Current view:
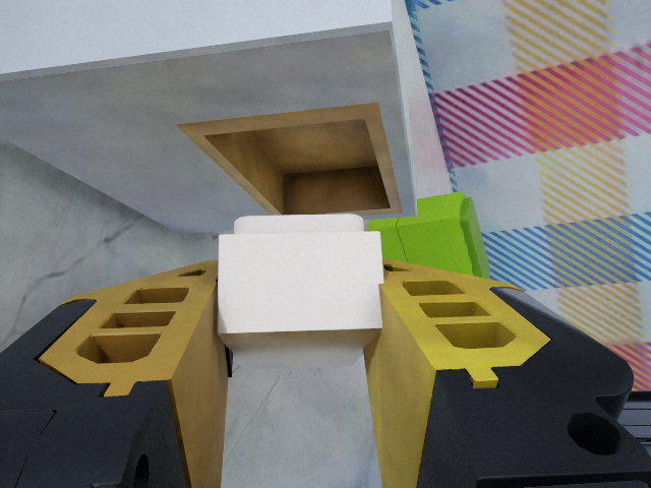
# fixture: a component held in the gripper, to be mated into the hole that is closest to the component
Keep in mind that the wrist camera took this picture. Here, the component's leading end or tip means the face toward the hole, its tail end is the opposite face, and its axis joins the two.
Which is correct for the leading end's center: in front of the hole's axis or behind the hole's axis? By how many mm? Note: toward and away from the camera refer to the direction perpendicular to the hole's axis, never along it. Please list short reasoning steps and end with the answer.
Leading end at (297, 256), hole at (314, 178)
Gap along the axis ≈ 21.2 mm
Pushed straight in, it lands at (296, 175)
Its miss has a component of 3.8 px toward the viewer
Scale that way ≈ 1.29 px/mm
Offset = 3.8 / 1.29 = 2.9 mm
Answer: 2.9 mm in front

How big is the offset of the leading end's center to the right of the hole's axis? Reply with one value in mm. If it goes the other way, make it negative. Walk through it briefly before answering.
Leading end at (297, 256), hole at (314, 178)
Gap along the axis ≈ 21.2 mm
Pushed straight in, it lands at (296, 175)
Its miss has a component of 18.5 px to the left
Scale that way ≈ 3.85 px/mm
Offset = 18.5 / 3.85 = 4.8 mm
Answer: -4.8

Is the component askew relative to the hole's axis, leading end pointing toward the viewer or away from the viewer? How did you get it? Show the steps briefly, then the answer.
If it were straight, the component would be seen about 78° from end-on
It's seen about 73° from end-on
Its tail end leans 78 - 73 = 5° toward the viewer, so its leading end points away from the viewer
Answer: Away

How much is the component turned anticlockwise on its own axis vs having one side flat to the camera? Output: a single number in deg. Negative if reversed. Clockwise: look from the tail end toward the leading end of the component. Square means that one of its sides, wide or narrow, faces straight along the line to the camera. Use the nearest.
-1

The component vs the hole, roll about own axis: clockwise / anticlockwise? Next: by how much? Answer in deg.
14° clockwise

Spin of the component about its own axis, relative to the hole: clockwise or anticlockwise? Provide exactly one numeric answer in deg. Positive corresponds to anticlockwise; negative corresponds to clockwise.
-14

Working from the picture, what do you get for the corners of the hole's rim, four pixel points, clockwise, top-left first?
(203, 135), (364, 118), (390, 208), (283, 216)

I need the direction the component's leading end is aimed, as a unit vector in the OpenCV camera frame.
[-0.04, -0.95, 0.31]

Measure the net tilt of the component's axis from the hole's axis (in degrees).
5
